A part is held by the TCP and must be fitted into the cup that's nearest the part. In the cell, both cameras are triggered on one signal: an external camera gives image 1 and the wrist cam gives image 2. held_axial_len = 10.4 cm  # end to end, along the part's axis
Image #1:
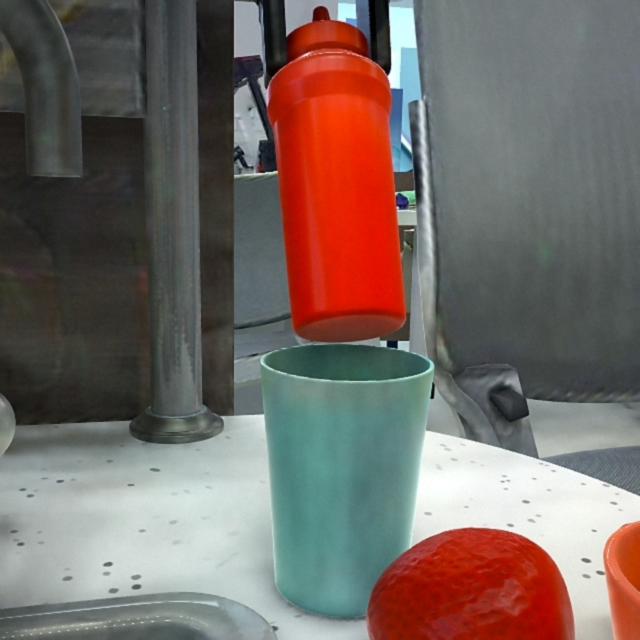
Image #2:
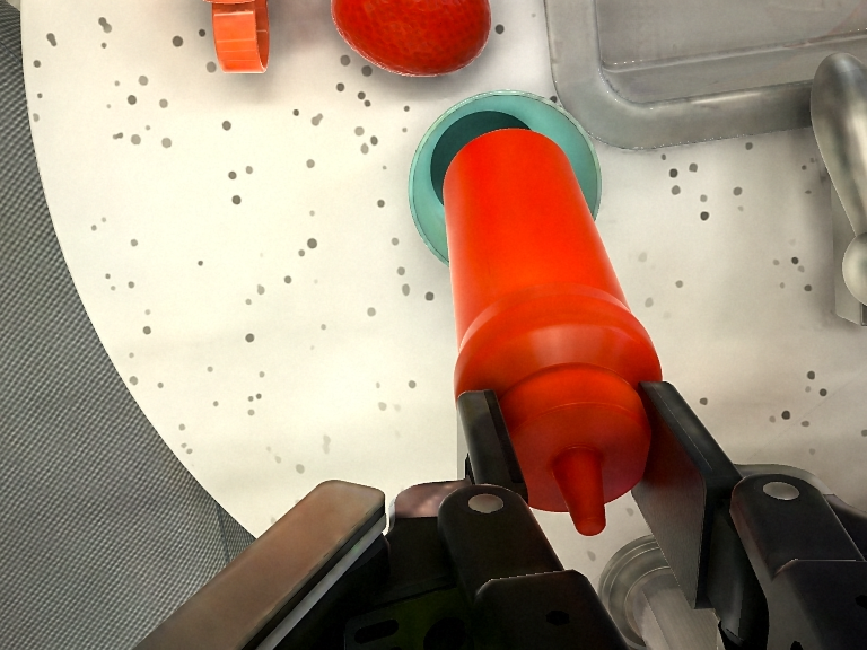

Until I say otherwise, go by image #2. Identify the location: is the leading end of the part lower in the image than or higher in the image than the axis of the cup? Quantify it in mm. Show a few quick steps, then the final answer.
Leading end at (507, 184), cup at (505, 189)
Gap along the axis ≈ 9.1 mm
Pushed straight in, it lands at (504, 180)
Its miss has a component of 8.7 px toward the top of the picture
Scale that way ≈ 4.06 px/mm
Offset = 8.7 / 4.06 = 2.1 mm
=> Higher, 2.1 mm
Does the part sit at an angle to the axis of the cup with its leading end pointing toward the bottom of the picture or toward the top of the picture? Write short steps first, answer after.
Leading end at (507, 184)
50 mm back along its center line: (539, 313)
If it were straight, that would be at (530, 208)
The difference has a component of 110.1 px toward the bottom of the picture
At about 5.09 px/mm, that's 110.1 / 5.09 = 21.6 mm
Its tail end leans asin(21.6 / 50) = 26° that way, so its leading end points toward the top of the picture
=> Up
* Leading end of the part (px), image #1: (349, 329)
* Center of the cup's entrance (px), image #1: (346, 360)
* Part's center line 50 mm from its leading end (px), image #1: (334, 165)
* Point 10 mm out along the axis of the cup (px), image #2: (508, 193)
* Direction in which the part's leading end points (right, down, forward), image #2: [-0.07, -0.63, 0.78]
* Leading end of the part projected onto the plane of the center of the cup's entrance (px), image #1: (348, 362)
